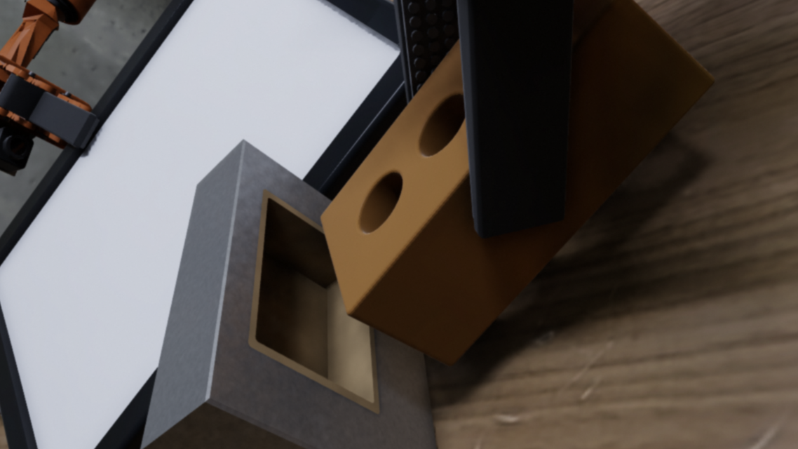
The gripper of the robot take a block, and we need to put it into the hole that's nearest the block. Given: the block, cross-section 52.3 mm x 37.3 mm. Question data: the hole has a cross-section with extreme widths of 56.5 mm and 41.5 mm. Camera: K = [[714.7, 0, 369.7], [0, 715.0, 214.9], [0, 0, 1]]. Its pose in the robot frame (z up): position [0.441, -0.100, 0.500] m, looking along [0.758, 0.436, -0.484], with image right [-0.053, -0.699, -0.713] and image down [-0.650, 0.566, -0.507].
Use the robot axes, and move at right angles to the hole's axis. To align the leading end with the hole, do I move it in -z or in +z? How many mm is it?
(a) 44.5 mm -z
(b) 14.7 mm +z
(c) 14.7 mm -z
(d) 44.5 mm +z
b

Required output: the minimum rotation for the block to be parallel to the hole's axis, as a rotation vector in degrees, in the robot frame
[5, 0, -14]

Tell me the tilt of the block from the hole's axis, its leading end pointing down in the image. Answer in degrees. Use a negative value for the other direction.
12.2

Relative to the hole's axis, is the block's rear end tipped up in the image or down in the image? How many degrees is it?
12.2° up

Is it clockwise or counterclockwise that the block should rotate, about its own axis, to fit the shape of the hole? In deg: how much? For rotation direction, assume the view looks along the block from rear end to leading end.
1.0° counterclockwise

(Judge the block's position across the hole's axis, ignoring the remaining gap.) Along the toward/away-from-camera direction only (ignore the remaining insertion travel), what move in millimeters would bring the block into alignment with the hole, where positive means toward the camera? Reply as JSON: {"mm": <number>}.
{"mm": 11.8}

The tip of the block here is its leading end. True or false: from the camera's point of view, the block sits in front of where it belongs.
False

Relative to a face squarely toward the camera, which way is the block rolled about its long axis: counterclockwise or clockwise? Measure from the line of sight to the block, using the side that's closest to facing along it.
Counterclockwise

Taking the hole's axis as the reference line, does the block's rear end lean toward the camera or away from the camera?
Away

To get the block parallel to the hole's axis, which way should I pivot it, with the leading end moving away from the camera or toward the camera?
Away

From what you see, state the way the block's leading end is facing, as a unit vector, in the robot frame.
[-0.24, 0.97, -0.09]

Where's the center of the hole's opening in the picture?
(318, 294)

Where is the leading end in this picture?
(380, 288)

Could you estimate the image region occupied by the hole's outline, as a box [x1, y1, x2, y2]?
[255, 196, 374, 404]

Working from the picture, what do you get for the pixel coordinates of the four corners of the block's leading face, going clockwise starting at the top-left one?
(318, 217), (406, 267), (451, 369), (345, 316)

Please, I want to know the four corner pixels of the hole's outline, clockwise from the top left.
(268, 196), (364, 261), (374, 404), (255, 340)

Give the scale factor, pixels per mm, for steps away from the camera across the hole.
1.9

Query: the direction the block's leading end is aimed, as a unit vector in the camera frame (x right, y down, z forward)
[-0.60, 0.75, 0.29]

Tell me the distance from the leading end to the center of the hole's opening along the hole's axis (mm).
11.4

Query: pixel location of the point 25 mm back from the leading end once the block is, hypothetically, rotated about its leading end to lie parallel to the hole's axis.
(442, 242)

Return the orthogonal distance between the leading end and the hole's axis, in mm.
15.2
